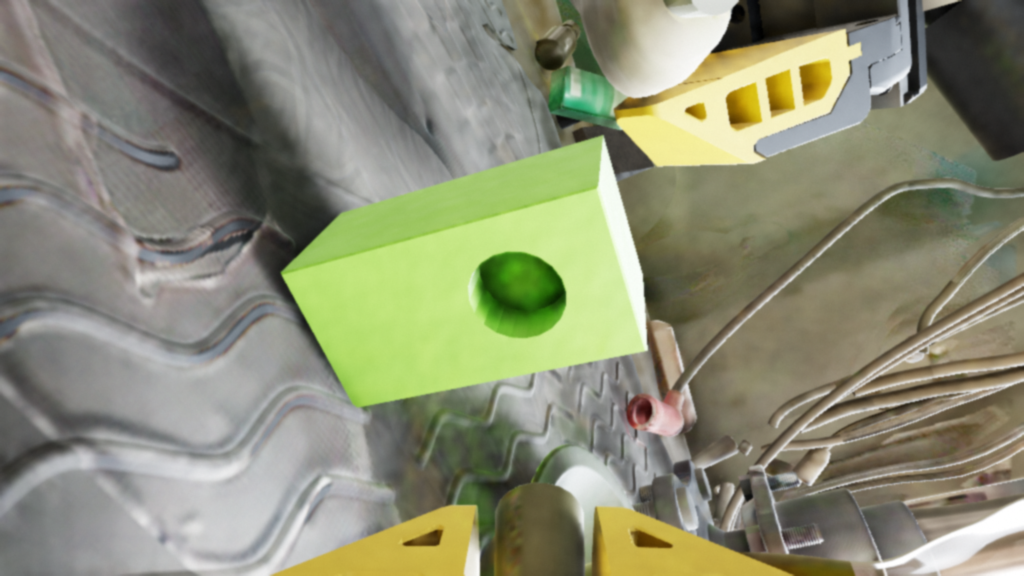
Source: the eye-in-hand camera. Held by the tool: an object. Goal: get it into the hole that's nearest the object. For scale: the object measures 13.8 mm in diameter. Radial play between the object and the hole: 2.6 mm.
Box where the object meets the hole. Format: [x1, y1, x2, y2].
[280, 86, 770, 576]
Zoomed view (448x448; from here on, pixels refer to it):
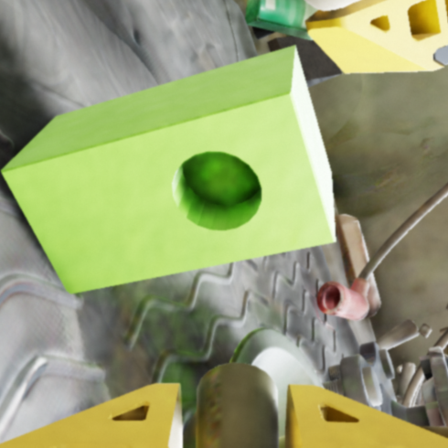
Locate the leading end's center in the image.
[236, 391]
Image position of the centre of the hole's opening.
[216, 192]
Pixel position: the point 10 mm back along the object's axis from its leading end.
[237, 439]
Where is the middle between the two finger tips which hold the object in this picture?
[234, 402]
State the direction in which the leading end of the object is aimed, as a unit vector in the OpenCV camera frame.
[0.03, -0.44, 0.89]
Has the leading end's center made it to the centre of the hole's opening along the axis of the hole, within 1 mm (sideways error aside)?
no
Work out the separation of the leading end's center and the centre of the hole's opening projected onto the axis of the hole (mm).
34.5
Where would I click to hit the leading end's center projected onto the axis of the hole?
[185, 298]
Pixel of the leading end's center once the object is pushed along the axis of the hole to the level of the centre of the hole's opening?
[254, 271]
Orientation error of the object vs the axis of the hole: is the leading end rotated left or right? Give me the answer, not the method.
left
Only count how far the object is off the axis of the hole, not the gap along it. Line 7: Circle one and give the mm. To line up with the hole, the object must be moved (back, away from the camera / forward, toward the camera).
Forward, toward the camera, 18.0 mm
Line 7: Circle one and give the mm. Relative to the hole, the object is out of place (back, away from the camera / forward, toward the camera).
Back, away from the camera, 18.0 mm
